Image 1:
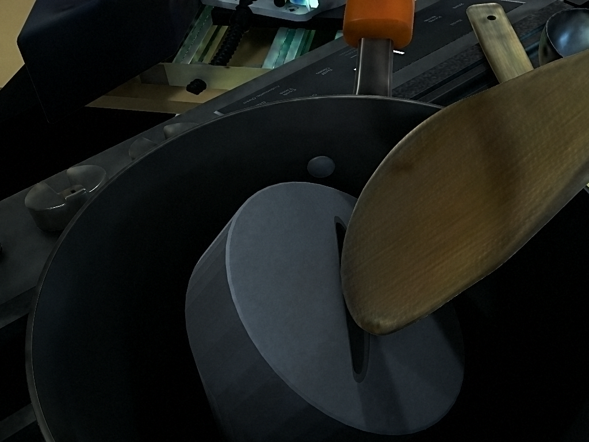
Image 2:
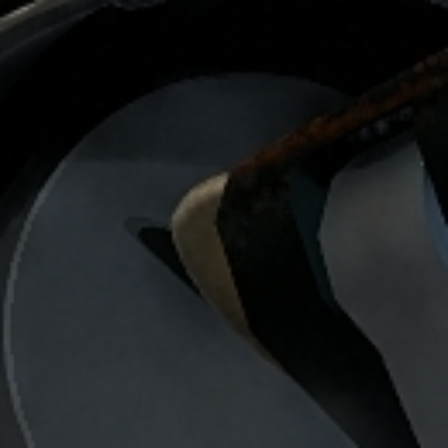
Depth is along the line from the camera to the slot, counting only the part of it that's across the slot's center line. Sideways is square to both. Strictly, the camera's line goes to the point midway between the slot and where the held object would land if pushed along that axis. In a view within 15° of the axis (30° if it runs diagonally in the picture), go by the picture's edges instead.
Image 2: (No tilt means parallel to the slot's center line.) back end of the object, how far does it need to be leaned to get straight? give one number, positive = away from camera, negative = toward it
-5°

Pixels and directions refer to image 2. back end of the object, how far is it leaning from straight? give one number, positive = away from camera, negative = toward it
+5°

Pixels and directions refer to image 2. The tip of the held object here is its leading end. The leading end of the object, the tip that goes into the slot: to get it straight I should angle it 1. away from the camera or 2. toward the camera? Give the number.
1

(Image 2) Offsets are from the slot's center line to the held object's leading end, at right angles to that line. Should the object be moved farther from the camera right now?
Yes
